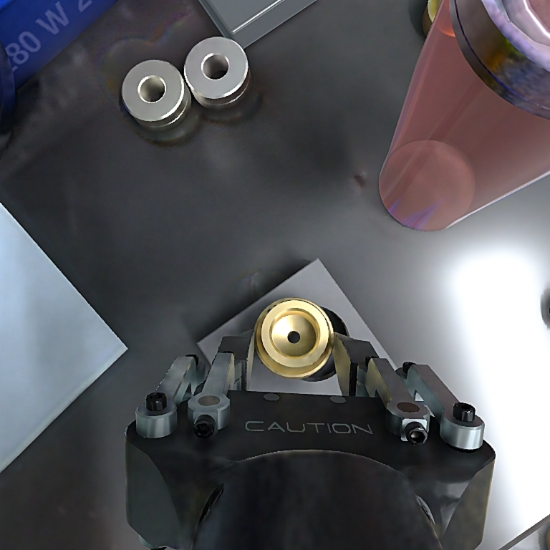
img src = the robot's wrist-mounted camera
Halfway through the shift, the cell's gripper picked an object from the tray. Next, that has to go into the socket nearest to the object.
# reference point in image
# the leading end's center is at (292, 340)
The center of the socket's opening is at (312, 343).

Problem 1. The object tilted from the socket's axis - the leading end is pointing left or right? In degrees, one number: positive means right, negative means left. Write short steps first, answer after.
Leading end at (292, 340)
20 mm back along its center line: (294, 335)
If it were straight, that would be at (291, 343)
The difference has a component of 3.1 px right
At about 2.06 px/mm, that's 3.1 / 2.06 = 1.5 mm
Its back end leans asin(1.5 / 20) = 4° that way, so its leading end points left
Answer: -4
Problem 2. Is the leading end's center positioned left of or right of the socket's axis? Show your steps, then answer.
Leading end at (292, 340), socket at (312, 343)
Gap along the axis ≈ 9.2 mm
Pushed straight in, it lands at (293, 339)
Its miss has a component of 18.8 px left
Scale that way ≈ 1.82 px/mm
Offset = 18.8 / 1.82 = 10.3 mm
Answer: left
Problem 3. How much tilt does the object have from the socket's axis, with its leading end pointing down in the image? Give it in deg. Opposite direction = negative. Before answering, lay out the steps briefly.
Leading end at (292, 340)
20 mm back along its center line: (294, 335)
If it were straight, that would be at (291, 343)
The difference has a component of 7.9 px up in the image
At about 2.08 px/mm, that's 7.9 / 2.08 = 3.8 mm
Its back end leans asin(3.8 / 20) = 11° that way, so its leading end points down in the image
Answer: 11
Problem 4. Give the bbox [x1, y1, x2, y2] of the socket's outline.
[274, 305, 350, 381]
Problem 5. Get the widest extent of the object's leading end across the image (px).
77
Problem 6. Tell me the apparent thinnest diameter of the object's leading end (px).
75
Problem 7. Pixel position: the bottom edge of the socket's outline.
(312, 381)
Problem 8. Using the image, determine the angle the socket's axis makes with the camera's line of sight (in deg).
4
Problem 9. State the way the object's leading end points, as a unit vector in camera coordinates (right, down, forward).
[0.00, 0.27, 0.96]
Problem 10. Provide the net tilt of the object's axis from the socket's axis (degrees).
12
